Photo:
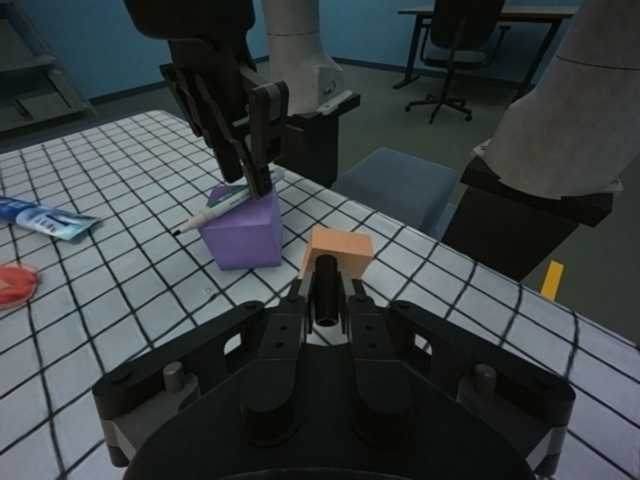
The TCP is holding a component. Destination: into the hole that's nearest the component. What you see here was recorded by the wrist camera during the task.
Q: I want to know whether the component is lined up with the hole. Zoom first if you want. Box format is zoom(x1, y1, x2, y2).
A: zoom(250, 210, 390, 350)
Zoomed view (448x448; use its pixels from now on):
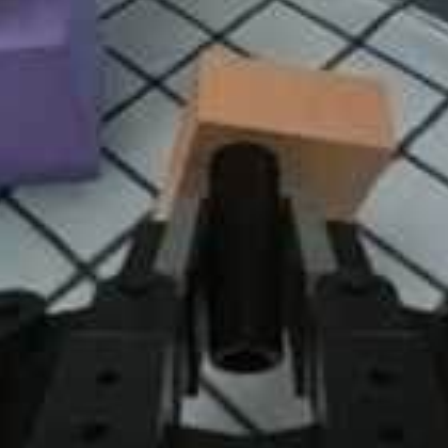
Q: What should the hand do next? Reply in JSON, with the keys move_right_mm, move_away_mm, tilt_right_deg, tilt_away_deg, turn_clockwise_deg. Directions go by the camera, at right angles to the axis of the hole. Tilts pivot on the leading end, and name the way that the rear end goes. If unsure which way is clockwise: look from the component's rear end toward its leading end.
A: {"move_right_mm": -0.2, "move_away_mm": 6.0, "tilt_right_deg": 0, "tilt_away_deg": -2, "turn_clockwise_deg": 0}
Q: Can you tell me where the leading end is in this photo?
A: [244, 167]
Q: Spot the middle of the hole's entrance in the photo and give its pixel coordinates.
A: [243, 165]
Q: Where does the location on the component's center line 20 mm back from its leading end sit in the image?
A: [245, 252]
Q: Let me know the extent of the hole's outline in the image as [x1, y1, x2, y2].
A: [206, 142, 280, 186]
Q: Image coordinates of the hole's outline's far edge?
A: [243, 187]
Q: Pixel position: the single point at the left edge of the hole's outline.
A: [206, 165]
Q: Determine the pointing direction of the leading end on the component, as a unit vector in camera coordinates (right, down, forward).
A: [0.01, -0.75, 0.66]
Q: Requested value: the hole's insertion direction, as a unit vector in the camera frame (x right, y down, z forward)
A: [0.01, -0.73, 0.68]
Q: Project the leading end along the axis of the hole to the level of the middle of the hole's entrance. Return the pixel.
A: [244, 148]
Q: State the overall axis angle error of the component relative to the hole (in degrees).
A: 2
